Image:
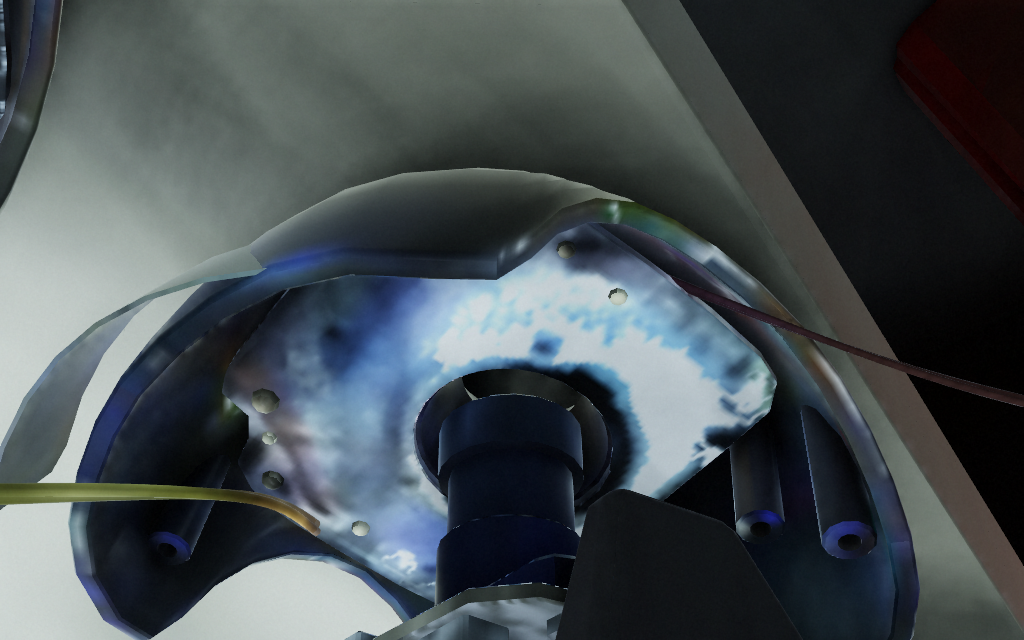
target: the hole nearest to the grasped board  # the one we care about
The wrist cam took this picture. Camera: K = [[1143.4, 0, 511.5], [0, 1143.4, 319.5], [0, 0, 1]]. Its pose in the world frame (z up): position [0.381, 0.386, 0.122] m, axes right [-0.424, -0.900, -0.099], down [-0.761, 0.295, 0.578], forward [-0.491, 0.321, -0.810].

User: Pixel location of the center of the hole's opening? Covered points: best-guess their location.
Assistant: [512, 448]
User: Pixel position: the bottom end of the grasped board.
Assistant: [510, 431]
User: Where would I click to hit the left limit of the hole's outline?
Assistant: [413, 433]
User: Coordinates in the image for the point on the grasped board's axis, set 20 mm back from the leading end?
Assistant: [511, 593]
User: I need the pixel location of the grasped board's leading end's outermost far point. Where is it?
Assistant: [502, 468]
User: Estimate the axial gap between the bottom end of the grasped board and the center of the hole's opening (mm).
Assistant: 3.3 mm
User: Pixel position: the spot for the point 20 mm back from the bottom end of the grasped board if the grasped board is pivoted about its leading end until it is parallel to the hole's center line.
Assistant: [490, 562]
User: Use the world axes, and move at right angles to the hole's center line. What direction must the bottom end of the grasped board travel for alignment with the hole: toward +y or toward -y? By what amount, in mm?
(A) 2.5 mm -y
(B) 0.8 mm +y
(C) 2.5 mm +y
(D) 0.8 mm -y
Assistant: C
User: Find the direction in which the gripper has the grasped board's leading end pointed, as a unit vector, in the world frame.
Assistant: [0.29, -0.02, -0.96]
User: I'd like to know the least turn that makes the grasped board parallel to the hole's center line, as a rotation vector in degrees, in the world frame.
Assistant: [1, 17, 0]
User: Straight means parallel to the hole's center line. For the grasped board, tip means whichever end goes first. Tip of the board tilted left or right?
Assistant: Left
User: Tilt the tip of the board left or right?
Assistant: Right
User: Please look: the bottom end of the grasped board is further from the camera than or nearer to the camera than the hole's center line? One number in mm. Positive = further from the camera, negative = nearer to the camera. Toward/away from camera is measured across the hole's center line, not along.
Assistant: -5.6
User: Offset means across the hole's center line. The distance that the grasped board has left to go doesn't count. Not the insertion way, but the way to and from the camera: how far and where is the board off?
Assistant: 5.6 mm too close to the camera
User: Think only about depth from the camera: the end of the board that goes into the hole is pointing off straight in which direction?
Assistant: Toward the camera
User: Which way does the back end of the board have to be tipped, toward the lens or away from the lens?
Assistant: Toward the lens
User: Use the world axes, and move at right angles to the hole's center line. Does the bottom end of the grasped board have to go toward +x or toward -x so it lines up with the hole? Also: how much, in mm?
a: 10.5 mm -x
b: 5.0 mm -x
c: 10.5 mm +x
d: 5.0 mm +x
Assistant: b
